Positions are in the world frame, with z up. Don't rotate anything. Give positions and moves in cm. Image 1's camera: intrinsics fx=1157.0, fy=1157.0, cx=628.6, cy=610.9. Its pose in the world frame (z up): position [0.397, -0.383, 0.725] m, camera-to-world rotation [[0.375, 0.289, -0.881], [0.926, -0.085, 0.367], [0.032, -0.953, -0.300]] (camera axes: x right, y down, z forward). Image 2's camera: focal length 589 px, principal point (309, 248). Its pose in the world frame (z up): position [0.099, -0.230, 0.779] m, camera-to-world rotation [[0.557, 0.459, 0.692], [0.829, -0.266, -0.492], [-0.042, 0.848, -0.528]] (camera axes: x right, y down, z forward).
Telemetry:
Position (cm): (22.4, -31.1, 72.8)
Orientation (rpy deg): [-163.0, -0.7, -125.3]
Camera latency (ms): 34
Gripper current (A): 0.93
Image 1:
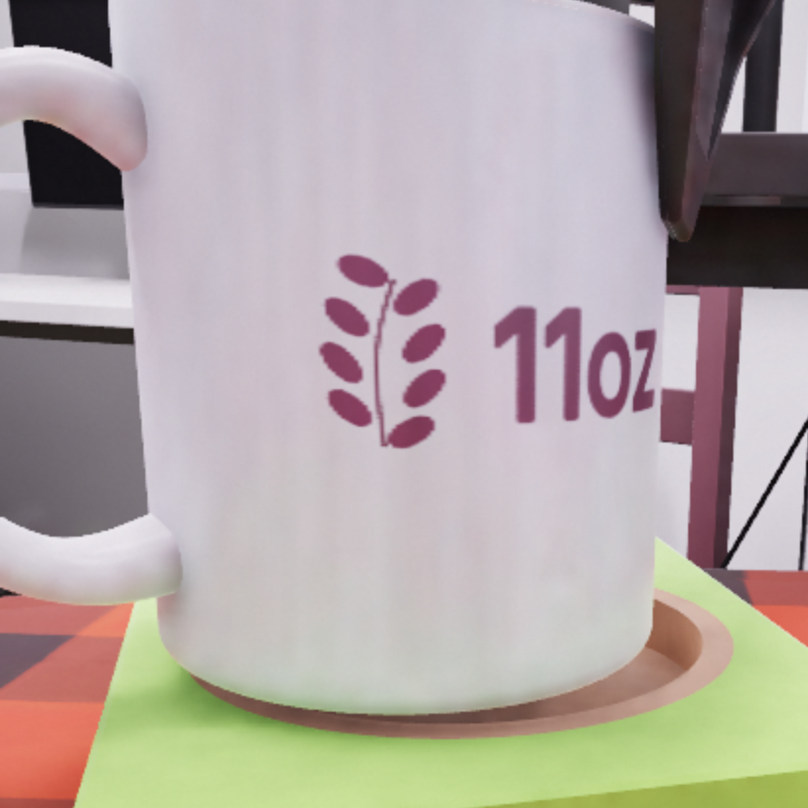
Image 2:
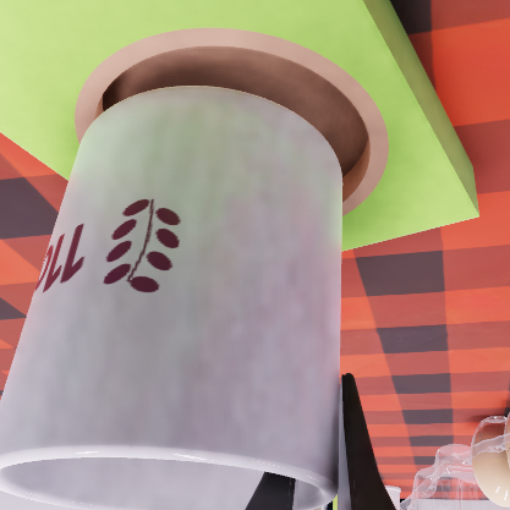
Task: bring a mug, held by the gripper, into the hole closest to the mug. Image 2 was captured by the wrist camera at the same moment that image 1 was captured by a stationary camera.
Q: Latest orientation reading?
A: [-163.0, -0.7, -125.3]

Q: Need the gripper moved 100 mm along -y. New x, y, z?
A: (22.4, -41.1, 72.8)

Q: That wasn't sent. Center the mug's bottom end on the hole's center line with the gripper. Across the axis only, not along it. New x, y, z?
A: (22.1, -30.1, 72.8)
